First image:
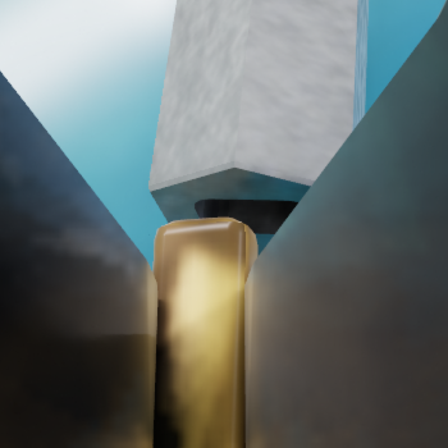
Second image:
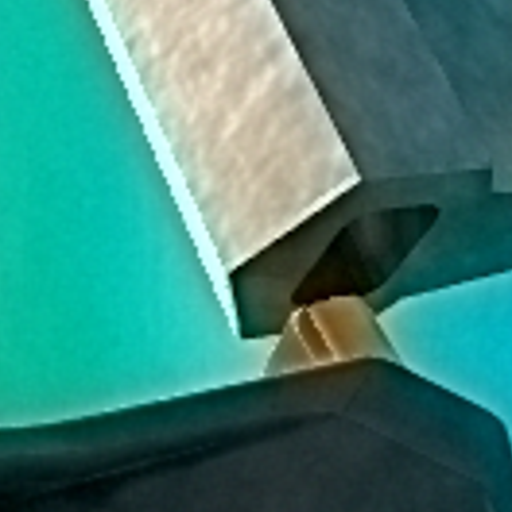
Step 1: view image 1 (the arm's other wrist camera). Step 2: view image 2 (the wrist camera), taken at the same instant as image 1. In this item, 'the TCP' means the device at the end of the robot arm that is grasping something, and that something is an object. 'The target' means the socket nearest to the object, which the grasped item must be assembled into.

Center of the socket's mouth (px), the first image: (255, 217)
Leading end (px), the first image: (206, 225)
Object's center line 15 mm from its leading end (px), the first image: (202, 372)
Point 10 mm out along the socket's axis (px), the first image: (247, 306)
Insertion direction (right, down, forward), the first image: [0.15, -0.85, 0.50]
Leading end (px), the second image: (304, 329)
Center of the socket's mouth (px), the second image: (364, 256)
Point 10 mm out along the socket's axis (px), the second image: (419, 367)
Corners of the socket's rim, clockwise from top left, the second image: (353, 212), (451, 201), (374, 297), (279, 309)
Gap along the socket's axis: 3.3 mm
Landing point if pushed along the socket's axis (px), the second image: (287, 293)
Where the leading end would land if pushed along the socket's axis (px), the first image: (210, 197)
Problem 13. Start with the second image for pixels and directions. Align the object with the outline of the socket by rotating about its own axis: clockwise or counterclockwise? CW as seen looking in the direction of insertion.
Clockwise
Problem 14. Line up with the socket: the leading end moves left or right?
Right
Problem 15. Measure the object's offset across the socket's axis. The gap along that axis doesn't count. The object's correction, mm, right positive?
6.4 mm
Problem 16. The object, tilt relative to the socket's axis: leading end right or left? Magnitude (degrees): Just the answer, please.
5.6 degrees left
